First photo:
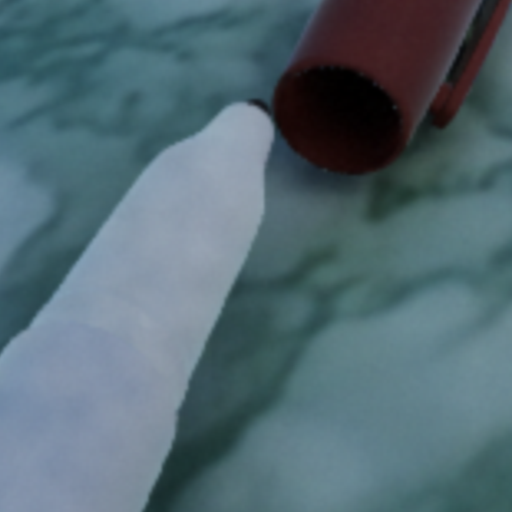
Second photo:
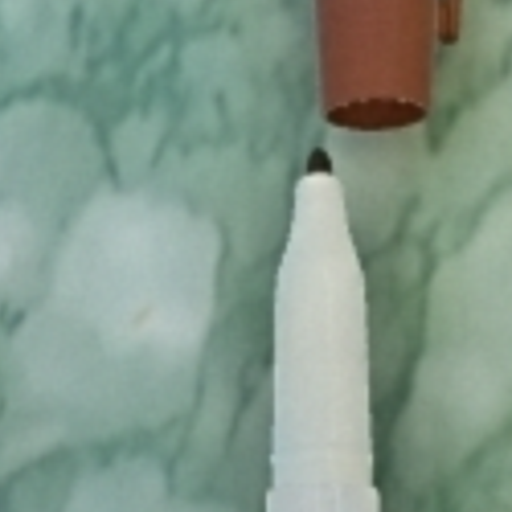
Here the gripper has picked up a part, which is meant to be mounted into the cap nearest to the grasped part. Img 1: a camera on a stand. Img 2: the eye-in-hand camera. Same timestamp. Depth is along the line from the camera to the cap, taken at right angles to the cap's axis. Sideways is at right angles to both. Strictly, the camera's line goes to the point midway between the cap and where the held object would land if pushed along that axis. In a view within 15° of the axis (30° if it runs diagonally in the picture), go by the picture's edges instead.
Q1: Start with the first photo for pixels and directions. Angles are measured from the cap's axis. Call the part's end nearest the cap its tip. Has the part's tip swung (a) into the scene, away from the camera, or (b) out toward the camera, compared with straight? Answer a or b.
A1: a

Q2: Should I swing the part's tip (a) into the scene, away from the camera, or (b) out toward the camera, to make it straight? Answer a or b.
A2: b

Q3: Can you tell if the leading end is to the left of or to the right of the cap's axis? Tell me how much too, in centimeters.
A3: Left, 0.5 cm

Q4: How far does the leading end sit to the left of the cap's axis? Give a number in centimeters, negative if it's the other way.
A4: 0.5
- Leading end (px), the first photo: (260, 106)
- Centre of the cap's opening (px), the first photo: (338, 120)
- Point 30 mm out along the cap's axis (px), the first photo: (185, 429)
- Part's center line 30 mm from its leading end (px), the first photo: (104, 366)
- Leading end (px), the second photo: (318, 148)
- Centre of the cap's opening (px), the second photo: (376, 115)
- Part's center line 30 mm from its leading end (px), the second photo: (321, 461)
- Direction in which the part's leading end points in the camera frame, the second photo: [0.00, -0.99, 0.16]
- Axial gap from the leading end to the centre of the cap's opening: 0.3 cm
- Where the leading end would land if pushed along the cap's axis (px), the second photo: (318, 115)
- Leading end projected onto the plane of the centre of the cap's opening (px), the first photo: (275, 81)

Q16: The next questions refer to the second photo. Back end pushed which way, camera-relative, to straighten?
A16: Away from the camera.

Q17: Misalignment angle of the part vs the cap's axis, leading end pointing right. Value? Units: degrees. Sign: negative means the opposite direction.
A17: 0
